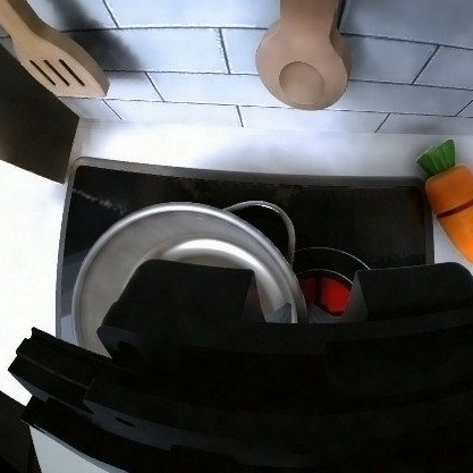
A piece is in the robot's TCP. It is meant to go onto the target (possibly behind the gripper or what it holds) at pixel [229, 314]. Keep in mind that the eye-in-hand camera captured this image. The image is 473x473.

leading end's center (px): (205, 320)
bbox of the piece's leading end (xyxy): [133, 246, 286, 395]
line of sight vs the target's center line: 15°
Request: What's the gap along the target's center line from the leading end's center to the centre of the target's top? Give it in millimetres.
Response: Hard to tell from nearly end-on: probably 9 to 32 mm. A side view would settle it.
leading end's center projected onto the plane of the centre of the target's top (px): (209, 316)
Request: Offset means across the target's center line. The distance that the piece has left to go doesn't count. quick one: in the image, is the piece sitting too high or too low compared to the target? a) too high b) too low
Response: b
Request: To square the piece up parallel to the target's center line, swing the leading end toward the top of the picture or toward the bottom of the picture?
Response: up
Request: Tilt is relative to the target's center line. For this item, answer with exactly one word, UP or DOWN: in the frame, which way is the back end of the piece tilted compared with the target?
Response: UP
